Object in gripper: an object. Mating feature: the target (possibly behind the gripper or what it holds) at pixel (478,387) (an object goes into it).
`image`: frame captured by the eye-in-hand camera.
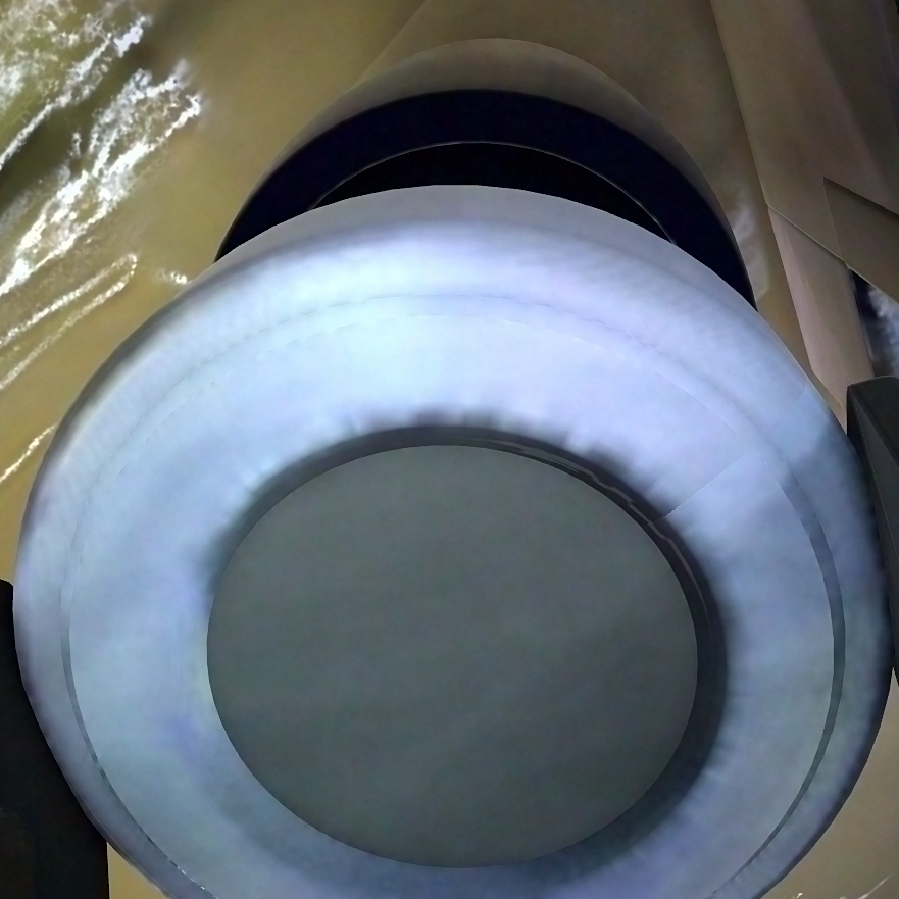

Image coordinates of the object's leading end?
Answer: (463, 574)
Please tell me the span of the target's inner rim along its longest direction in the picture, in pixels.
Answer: 474
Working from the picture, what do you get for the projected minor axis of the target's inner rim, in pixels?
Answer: 452
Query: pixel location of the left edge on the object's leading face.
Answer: (80, 533)
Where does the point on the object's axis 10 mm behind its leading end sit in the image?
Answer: (455, 640)
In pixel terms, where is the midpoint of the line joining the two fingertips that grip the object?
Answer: (432, 535)
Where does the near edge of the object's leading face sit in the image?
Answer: (503, 187)
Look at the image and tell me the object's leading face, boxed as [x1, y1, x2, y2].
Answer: [81, 185, 848, 876]
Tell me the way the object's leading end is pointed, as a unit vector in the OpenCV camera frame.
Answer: [0.02, -0.38, 0.92]
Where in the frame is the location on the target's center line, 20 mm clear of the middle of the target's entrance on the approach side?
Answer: (472, 438)
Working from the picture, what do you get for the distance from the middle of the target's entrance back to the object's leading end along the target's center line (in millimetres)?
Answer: 63.6
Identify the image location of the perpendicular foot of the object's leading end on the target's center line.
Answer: (452, 623)
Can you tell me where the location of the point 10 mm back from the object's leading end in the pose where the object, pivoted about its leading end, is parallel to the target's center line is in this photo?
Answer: (457, 637)
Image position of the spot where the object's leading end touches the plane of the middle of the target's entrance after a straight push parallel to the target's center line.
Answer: (485, 355)
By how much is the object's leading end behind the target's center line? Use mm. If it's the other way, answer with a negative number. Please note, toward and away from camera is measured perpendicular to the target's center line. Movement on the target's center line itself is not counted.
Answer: -4.4
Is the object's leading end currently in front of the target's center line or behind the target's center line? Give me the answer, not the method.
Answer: in front
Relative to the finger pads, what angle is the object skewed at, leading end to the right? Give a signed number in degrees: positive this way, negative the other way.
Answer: 0
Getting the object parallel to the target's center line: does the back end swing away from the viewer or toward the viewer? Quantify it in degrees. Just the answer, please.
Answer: 1° toward
